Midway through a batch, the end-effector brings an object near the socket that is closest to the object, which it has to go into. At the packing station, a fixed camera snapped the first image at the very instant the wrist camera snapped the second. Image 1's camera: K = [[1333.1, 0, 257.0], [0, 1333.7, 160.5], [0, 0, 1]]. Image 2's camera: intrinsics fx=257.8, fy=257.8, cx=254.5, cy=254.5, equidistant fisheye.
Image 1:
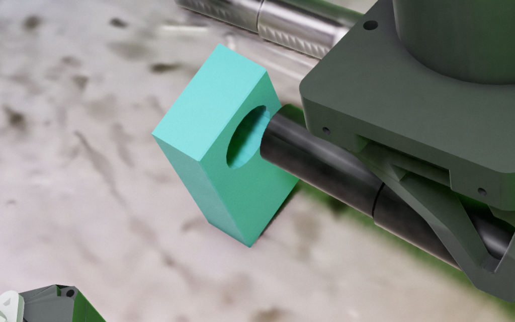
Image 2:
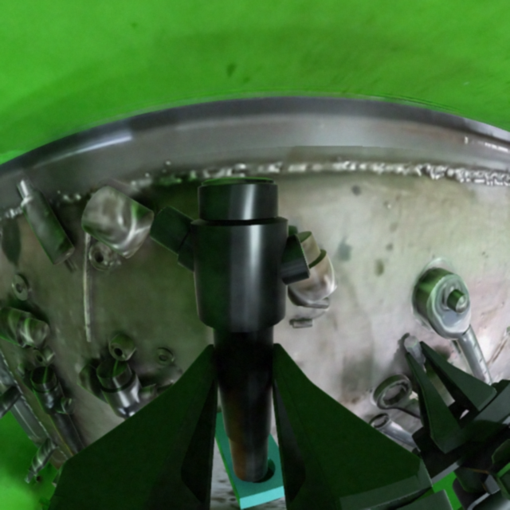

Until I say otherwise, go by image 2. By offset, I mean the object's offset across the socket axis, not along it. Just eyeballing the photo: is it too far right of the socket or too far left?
It's too far left.

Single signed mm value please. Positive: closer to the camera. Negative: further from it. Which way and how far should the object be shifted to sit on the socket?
-5.8
